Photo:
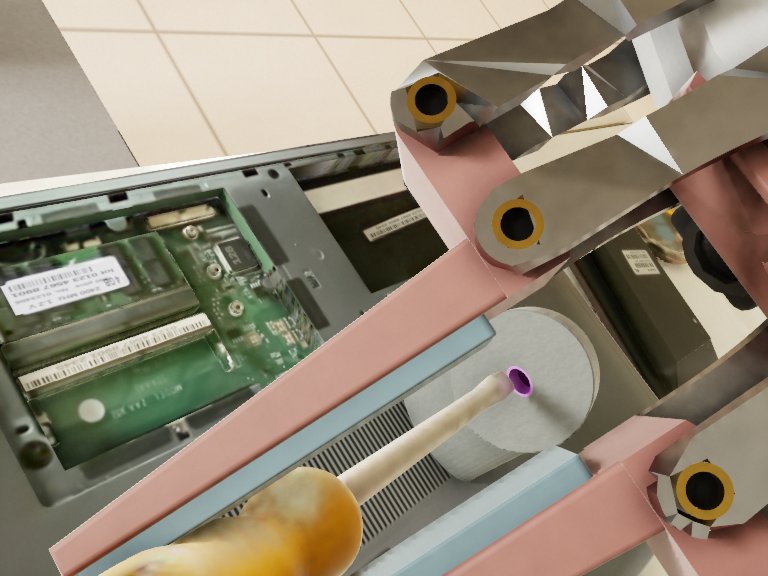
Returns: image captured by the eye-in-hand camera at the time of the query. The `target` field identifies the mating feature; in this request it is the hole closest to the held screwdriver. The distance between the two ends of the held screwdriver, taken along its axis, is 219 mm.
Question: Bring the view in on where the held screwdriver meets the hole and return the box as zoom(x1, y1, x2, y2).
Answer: zoom(460, 310, 560, 410)
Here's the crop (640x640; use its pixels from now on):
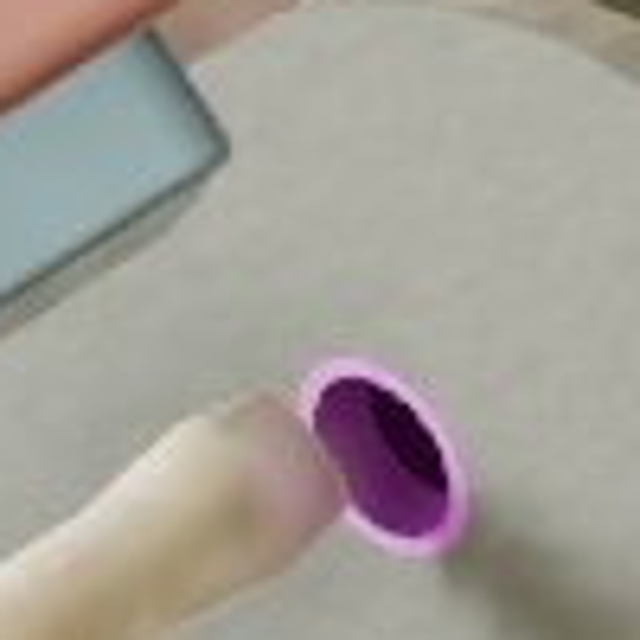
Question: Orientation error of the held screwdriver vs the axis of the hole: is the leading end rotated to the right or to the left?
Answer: right
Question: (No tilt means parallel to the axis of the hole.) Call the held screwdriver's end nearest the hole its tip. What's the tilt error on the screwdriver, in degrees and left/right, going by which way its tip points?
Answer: 2.7° right
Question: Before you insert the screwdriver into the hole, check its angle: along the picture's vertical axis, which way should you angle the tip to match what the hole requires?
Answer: Down
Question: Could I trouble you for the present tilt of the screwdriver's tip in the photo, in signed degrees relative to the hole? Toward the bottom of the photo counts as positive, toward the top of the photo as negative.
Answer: -2.8°
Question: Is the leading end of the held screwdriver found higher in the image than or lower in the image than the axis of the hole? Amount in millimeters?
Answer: higher, 0.9 mm
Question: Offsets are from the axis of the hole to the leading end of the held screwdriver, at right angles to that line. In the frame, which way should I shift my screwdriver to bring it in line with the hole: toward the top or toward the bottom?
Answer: bottom
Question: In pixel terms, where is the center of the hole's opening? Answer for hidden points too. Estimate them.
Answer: (381,457)
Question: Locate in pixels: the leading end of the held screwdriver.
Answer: (305,447)
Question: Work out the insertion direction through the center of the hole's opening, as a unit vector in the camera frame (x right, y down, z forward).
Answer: [0.36, -0.01, 0.93]
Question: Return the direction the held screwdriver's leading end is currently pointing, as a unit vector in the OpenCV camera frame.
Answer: [0.40, -0.06, 0.91]
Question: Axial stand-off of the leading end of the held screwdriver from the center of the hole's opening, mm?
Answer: Hard to tell from nearly end-on: probably 1 to 26 mm. A look from the side would help.
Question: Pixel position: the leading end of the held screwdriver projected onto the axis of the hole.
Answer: (368,467)
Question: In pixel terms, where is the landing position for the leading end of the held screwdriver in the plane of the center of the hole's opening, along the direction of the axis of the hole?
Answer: (319,437)
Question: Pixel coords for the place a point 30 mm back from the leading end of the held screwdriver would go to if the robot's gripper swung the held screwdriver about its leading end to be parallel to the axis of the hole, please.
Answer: (177,537)
